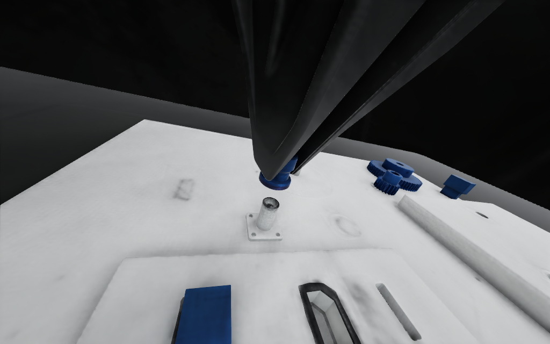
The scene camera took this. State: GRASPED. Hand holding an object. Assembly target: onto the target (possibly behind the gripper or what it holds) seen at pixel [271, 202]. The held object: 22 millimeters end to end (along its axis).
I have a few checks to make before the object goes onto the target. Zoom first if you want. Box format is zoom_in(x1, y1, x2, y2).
zoom_in(230, 140, 330, 240)
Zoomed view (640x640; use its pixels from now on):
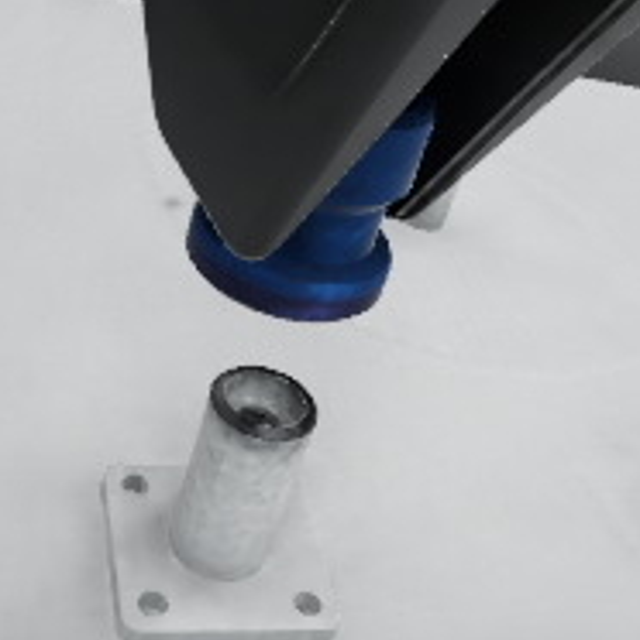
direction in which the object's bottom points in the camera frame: [-0.25, 0.85, 0.46]
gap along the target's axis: 11.1 mm
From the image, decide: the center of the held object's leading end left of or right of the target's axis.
left
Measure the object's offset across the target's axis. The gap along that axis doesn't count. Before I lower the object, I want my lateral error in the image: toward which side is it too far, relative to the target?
The left.
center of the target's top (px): [265, 398]
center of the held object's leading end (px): [283, 265]
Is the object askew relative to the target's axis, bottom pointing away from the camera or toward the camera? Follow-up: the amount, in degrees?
1 degree away
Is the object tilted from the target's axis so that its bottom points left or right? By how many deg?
1 degree right
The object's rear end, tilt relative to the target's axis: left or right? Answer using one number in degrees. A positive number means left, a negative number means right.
1
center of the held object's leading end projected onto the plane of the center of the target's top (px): [244, 386]
